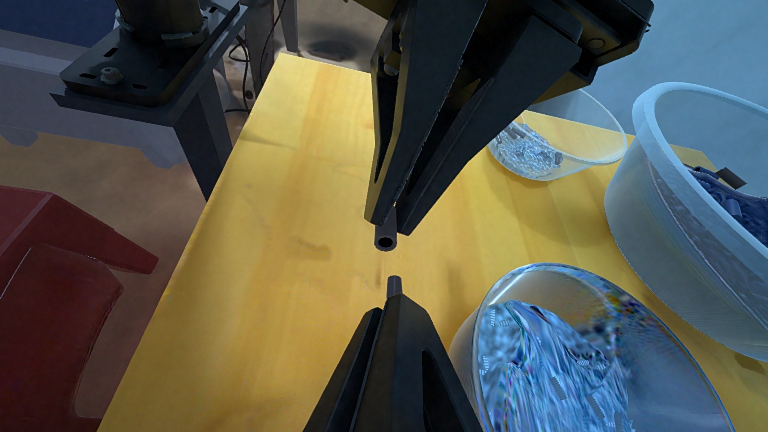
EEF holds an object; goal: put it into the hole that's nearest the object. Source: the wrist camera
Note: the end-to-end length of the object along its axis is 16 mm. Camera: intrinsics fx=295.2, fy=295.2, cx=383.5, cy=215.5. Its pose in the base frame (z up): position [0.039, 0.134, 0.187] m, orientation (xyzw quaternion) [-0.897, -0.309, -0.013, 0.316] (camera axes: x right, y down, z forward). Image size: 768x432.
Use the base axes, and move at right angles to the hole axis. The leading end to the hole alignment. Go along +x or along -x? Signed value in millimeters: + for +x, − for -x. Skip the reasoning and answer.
-2.8

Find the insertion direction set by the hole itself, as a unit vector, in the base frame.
[-0.46, 0.85, -0.25]

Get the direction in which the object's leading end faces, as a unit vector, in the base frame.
[-0.50, 0.84, -0.18]

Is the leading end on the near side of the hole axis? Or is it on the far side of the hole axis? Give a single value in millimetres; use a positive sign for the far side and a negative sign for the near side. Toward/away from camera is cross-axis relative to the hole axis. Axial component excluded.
-0.1

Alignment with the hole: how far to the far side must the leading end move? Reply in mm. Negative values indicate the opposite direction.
0.1
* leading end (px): [394, 279]
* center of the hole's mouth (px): [385, 243]
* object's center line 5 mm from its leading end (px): [394, 292]
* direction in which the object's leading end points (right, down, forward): [0.01, -0.70, 0.72]
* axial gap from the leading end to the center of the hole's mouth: 16.4 mm
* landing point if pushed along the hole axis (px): [394, 243]
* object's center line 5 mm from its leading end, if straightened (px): [394, 291]
